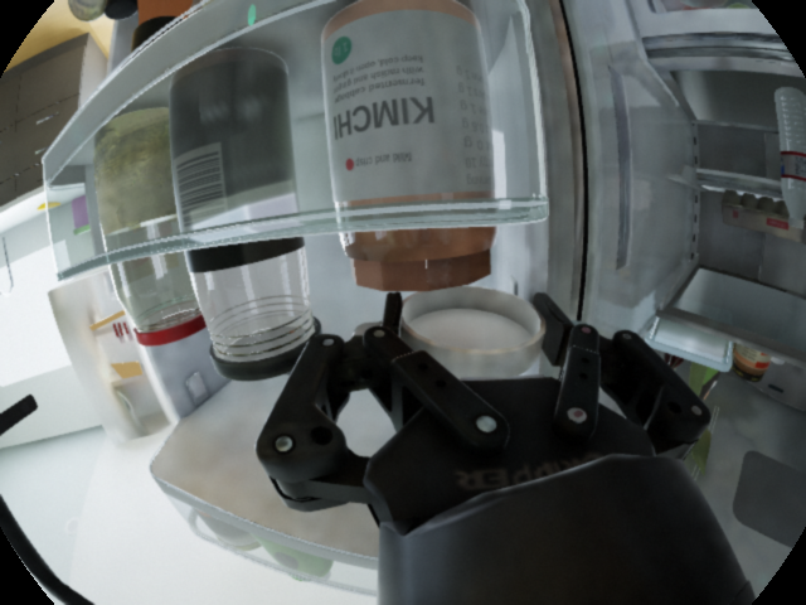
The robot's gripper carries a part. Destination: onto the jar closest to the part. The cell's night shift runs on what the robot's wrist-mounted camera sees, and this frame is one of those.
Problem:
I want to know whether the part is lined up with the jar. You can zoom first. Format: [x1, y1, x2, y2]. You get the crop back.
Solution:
[260, 110, 720, 570]
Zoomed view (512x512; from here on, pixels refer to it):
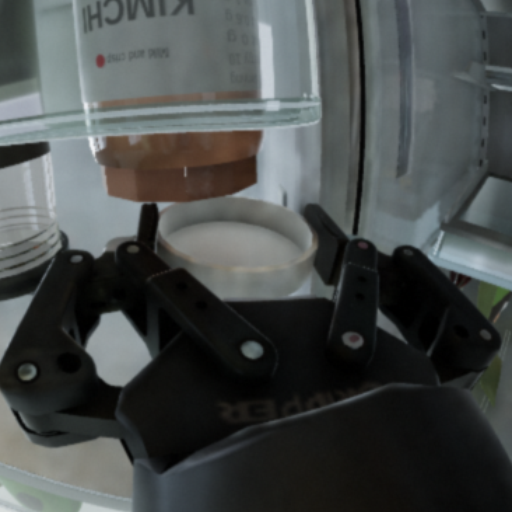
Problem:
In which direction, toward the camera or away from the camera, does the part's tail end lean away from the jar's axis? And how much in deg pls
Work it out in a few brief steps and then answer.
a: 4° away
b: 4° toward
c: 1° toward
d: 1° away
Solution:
Leading end at [236, 225]
10 mm back along its center line: [233, 245]
If it were straight, that would be at [236, 245]
The difference has a component of 0.7 px away from the camera
At about 0.96 px/mm, that's 0.7 / 0.96 = 0.7 mm
Its tail end leans asin(0.7 / 10) = 4° that way, so its leading end points toward the camera
So: a
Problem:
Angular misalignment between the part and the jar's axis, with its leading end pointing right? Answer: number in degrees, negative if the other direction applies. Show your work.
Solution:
Leading end at [236, 225]
10 mm back along its center line: [233, 245]
If it were straight, that would be at [236, 245]
The difference has a component of 2.0 px left
At about 2.2 px/mm, that's 2.0 / 2.2 = 0.9 mm
Its tail end leans asin(0.9 / 10) = 5° that way, so its leading end points right
So: 5
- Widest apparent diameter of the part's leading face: 167 px
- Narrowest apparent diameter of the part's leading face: 75 px
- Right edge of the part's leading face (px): [315, 228]
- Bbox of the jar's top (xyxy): [103, 162, 257, 202]
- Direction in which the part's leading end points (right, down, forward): [0.00, -0.91, -0.41]
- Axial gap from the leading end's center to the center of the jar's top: 21.5 mm
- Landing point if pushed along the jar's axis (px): [235, 177]
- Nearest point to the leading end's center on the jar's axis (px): [183, 224]
